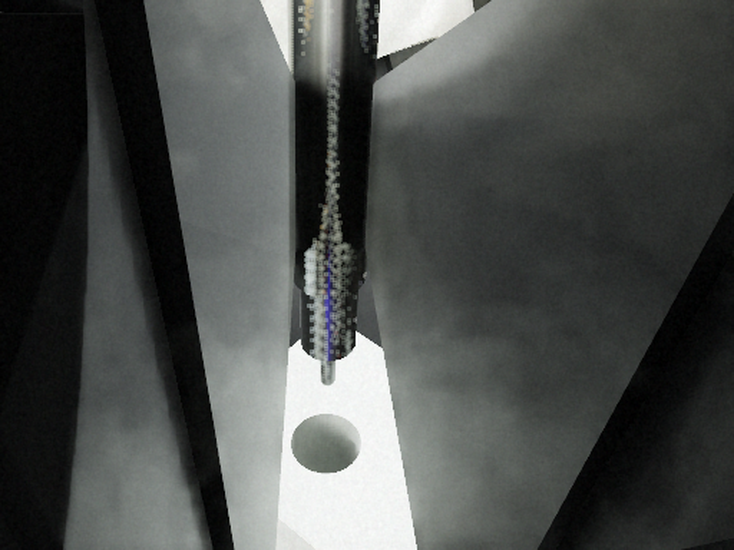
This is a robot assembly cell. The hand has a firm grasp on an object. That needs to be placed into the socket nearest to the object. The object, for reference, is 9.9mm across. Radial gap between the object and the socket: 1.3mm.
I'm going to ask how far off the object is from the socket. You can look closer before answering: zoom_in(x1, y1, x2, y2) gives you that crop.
zoom_in(50, 80, 500, 530)
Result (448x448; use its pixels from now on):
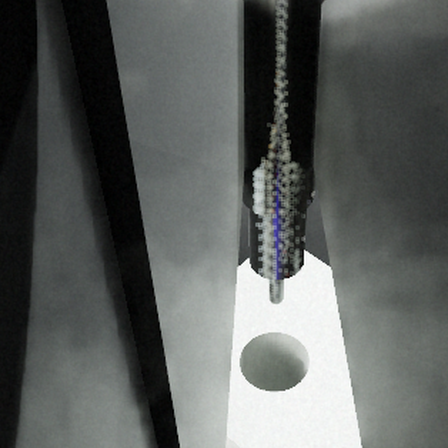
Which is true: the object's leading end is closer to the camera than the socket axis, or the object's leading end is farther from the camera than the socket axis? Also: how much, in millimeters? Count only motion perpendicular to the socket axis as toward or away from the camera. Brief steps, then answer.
Leading end at [276, 302], socket at [274, 361]
Gap along the axis ≈ 24.2 mm
Pushed straight in, it lands at [273, 387]
Its miss has a component of 26.3 px closer to the camera
Scale that way ≈ 4.94 px/mm
Offset = 26.3 / 4.94 = 5.3 mm
Final answer: 5.3 mm closer
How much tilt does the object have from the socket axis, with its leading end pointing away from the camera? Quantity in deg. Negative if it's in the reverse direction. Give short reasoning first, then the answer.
If it were straight, the object would be seen about 37° from end-on
It's seen about 41° from end-on
Its back end leans 41 - 37 = 4° farther from the camera, so its leading end points closer to the camera
Final answer: -4
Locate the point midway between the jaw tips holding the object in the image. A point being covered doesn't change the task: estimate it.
[272, 45]
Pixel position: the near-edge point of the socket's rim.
[273, 392]
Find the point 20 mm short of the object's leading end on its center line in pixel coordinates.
[278, 204]
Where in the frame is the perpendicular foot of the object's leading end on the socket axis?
[277, 274]
